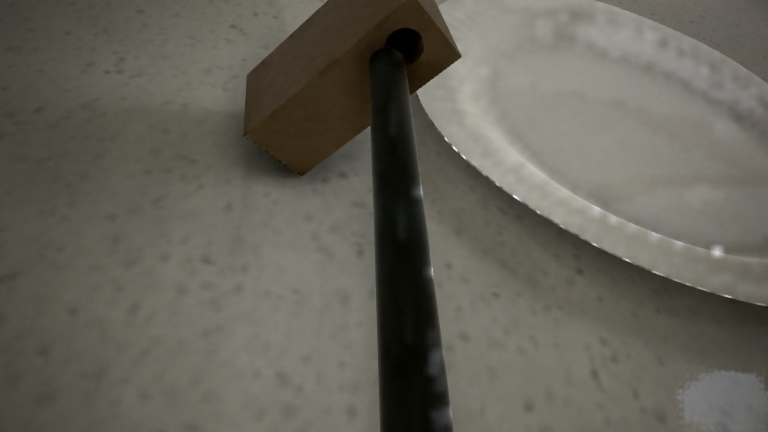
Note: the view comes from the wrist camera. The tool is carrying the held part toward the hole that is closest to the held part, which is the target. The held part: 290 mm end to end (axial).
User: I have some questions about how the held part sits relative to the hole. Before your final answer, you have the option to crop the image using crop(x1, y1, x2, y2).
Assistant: crop(280, 0, 450, 170)
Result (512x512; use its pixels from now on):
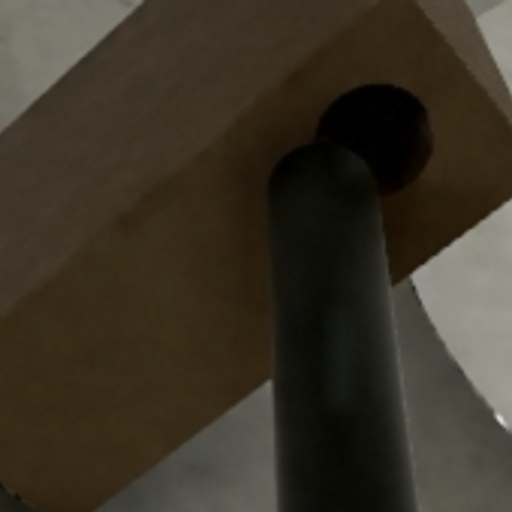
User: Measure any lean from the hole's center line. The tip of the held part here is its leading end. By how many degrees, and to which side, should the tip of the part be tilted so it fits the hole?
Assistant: 6° to the left
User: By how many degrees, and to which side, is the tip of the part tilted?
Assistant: 6° to the right
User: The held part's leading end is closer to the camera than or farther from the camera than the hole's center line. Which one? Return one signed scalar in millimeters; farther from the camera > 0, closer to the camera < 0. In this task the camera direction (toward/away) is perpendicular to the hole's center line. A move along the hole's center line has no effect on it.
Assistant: 1
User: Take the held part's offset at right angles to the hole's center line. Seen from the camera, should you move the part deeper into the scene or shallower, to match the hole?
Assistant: Shallower
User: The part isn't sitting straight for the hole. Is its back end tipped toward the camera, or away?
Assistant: Toward
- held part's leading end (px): [322, 192]
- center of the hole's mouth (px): [374, 142]
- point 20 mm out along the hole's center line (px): [418, 271]
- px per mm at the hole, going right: 11.3
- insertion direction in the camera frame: [-0.15, -0.74, 0.65]
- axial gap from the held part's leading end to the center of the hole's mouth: 3 mm
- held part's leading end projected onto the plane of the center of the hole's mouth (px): [317, 175]
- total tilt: 7 deg
